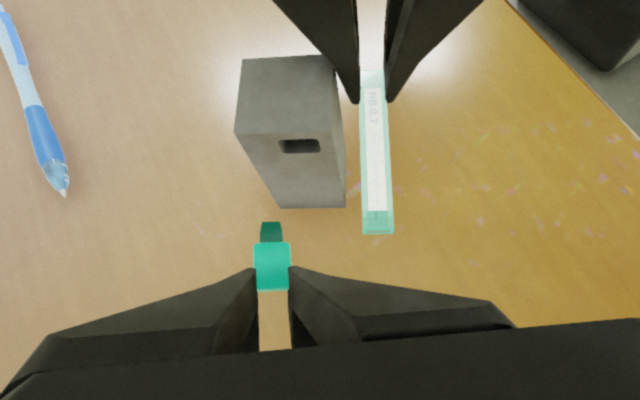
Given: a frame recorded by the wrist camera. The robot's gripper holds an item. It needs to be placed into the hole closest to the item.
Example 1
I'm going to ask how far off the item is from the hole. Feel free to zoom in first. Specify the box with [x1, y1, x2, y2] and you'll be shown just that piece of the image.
[130, 80, 420, 370]
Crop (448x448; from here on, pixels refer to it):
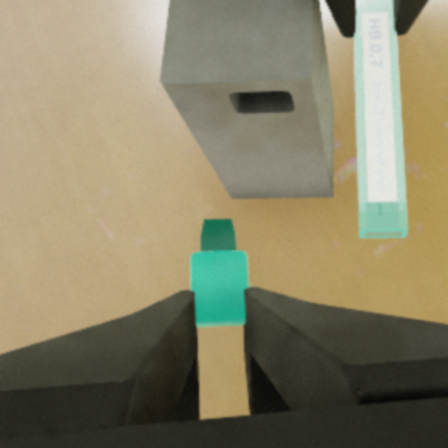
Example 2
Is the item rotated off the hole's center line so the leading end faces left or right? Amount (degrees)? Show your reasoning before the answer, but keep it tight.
Leading end at (217, 220)
10 mm back along its center line: (219, 272)
If it were straight, that would be at (213, 272)
The difference has a component of 5.3 px right
At about 5.47 px/mm, that's 5.3 / 5.47 = 1.0 mm
Its back end leans asin(1.0 / 10) = 6° that way, so its leading end points left
=> 6° left
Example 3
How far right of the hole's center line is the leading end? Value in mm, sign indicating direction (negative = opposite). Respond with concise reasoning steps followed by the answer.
Leading end at (217, 220), hole at (262, 102)
Gap along the axis ≈ 27.3 mm
Pushed straight in, it lands at (227, 93)
Its miss has a component of 35.5 px left
Scale that way ≈ 4.85 px/mm
Offset = 35.5 / 4.85 = 7.3 mm
=> -7.3
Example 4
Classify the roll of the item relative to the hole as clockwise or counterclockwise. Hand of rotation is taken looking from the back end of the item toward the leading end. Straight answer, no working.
Clockwise
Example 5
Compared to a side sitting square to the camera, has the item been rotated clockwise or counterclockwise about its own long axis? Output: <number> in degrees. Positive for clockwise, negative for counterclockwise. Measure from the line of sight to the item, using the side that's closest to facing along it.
1
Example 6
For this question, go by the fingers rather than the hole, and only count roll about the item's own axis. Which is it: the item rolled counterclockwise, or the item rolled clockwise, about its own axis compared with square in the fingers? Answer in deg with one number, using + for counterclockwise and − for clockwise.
0
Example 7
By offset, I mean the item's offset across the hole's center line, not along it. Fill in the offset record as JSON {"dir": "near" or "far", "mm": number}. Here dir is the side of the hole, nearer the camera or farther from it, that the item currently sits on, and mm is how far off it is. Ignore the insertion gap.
{"dir": "near", "mm": 2.6}
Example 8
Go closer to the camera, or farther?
Farther.
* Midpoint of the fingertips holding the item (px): (220, 321)
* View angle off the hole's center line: 62°
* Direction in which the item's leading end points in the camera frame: [-0.07, -0.93, 0.37]
